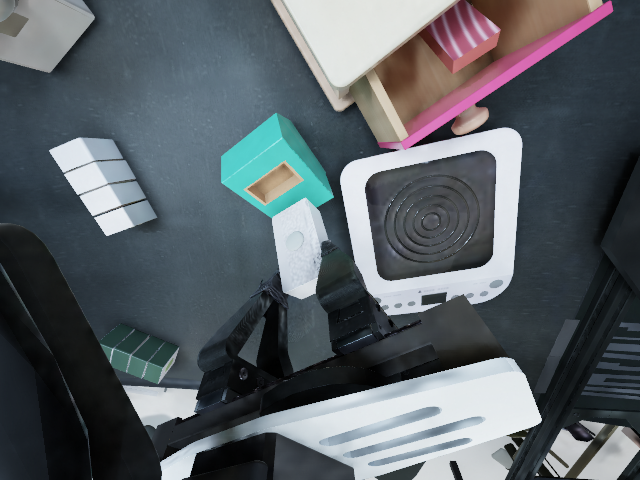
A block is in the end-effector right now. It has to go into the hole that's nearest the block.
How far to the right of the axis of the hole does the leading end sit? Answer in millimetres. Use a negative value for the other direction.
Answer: 12.5
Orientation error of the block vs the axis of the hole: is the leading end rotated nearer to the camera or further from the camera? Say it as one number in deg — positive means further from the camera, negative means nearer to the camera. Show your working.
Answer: Leading end at (295, 213)
50 mm back along its center line: (306, 263)
If it were straight, that would be at (307, 262)
The difference has a component of 0.4 px further from the camera
At about 0.66 px/mm, that's 0.4 / 0.66 = 0.6 mm
Its tail end leans asin(0.6 / 50) = 1° that way, so its leading end points nearer to the camera
So: -1
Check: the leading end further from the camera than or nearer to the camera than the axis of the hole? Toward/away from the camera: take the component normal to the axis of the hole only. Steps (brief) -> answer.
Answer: Leading end at (295, 213), hole at (274, 184)
Gap along the axis ≈ 10.6 mm
Pushed straight in, it lands at (293, 204)
Its miss has a component of 23.0 px further from the camera
Scale that way ≈ 0.87 px/mm
Offset = 23.0 / 0.87 = 26.4 mm
So: Further
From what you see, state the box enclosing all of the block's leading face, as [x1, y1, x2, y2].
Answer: [271, 196, 319, 228]
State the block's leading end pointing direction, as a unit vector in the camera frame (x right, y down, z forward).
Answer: [-0.22, -0.81, 0.55]
